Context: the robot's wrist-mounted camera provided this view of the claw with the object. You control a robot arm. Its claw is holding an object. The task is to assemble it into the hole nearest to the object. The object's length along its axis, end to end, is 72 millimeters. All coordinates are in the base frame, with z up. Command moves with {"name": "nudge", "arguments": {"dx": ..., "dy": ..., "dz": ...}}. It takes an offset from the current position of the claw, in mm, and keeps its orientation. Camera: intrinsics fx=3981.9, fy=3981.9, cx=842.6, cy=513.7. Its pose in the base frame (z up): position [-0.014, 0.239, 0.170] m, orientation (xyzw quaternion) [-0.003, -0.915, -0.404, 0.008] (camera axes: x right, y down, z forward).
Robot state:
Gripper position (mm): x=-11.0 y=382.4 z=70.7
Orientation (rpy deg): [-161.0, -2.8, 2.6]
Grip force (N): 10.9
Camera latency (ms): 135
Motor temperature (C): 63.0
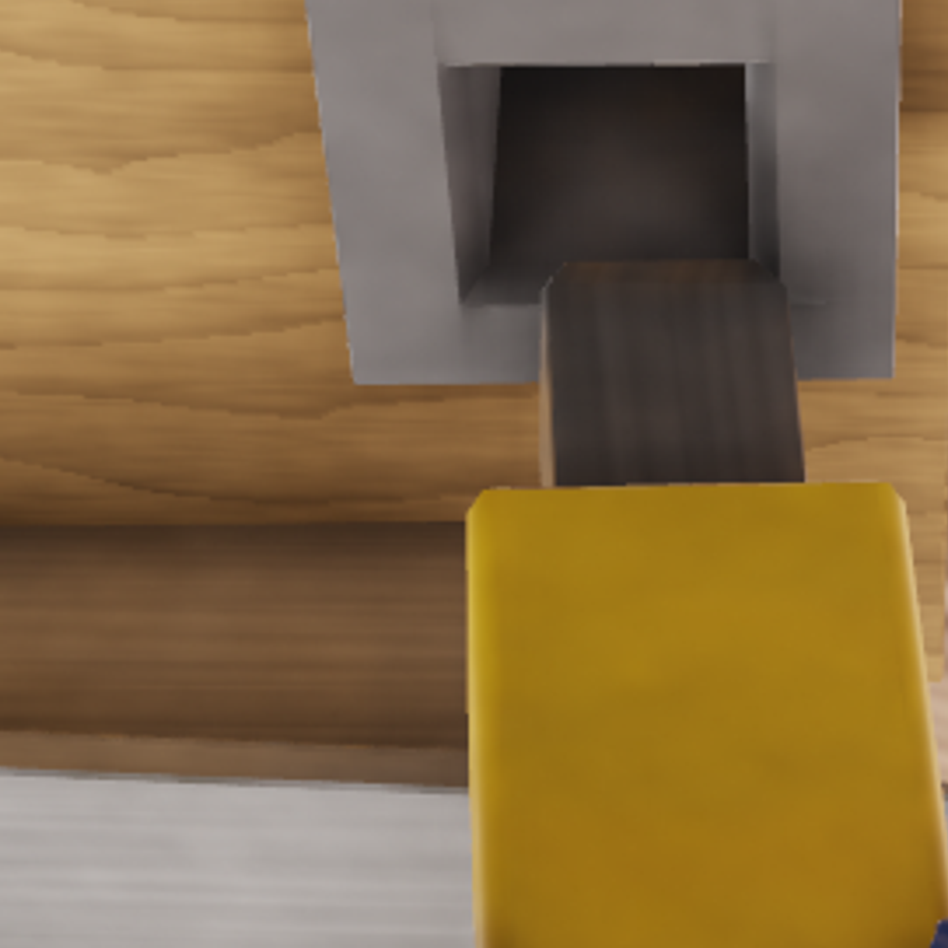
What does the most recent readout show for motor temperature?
63.0 C
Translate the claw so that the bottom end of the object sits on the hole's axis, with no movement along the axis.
{"name": "nudge", "arguments": {"dx": 1.9, "dy": -8.3, "dz": 0.0}}
